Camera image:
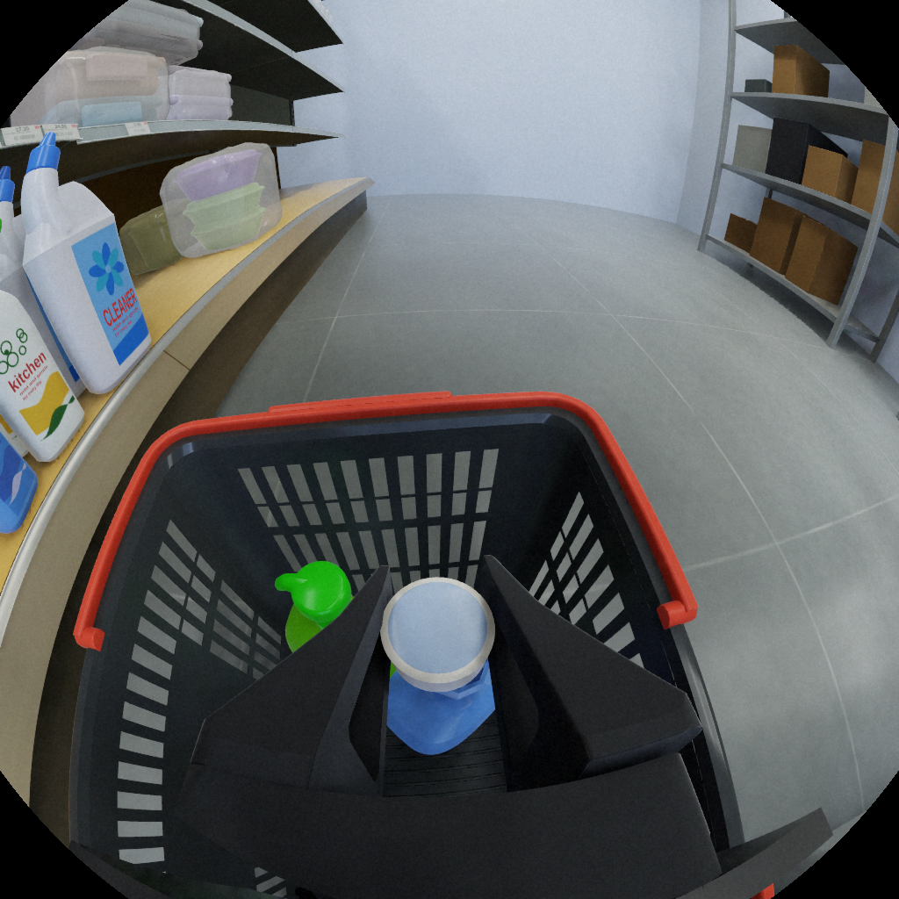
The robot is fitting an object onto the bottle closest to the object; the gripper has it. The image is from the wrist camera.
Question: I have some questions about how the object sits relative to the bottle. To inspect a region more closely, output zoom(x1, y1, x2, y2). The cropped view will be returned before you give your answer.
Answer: zoom(350, 560, 550, 760)
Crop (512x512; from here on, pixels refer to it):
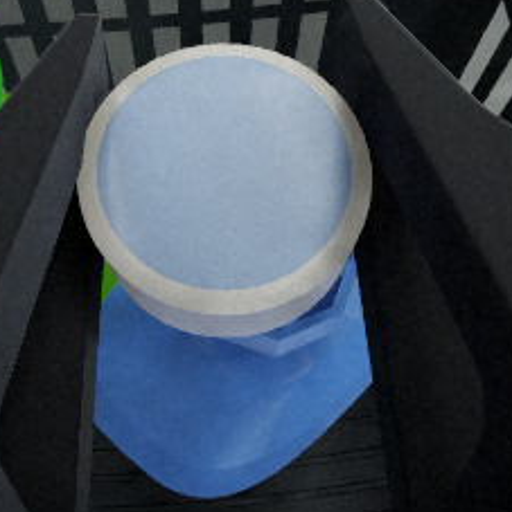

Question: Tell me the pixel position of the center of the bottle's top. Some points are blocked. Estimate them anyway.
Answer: (275, 256)

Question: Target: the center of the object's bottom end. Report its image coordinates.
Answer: (226, 220)

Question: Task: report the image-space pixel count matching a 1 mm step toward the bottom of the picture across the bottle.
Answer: 6.7

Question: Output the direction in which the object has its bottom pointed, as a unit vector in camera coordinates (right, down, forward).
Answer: [-0.01, 0.69, 0.72]

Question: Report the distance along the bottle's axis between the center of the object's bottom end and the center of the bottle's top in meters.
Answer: Can't tell exactly when looking along the axis: about 0.0130 to 0.0280 m. A side view would settle it.

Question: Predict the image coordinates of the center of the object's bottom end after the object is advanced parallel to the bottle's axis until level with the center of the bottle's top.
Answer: (229, 258)

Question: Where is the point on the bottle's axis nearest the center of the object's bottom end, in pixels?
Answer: (280, 217)

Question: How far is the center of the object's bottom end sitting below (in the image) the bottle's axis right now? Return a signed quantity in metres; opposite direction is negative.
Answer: 0.0003

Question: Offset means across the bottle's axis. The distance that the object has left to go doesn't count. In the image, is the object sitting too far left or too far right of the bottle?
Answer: Left

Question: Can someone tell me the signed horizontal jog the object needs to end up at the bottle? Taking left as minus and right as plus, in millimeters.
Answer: +6.3 mm
